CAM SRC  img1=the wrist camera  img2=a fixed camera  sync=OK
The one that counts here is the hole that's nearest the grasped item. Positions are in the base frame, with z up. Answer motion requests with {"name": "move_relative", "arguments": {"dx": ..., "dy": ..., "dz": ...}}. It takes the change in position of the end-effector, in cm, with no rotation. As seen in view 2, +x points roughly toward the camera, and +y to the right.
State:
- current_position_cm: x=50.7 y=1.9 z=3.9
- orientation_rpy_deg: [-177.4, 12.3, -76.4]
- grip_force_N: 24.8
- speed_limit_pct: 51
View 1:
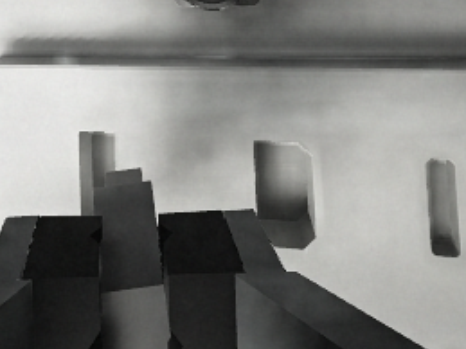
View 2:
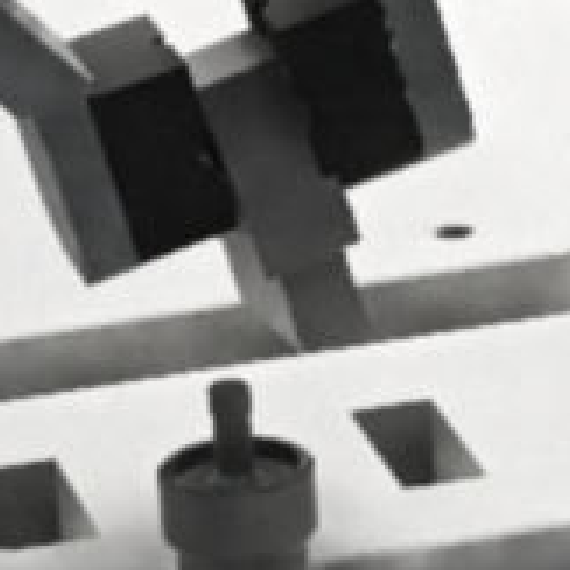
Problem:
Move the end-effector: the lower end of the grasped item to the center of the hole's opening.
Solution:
{"name": "move_relative", "arguments": {"dx": -0.2, "dy": 0.9, "dz": -1.4}}

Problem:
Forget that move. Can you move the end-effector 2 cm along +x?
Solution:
{"name": "move_relative", "arguments": {"dx": 2.0, "dy": 0.0, "dz": 0.0}}

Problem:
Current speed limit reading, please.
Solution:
51%
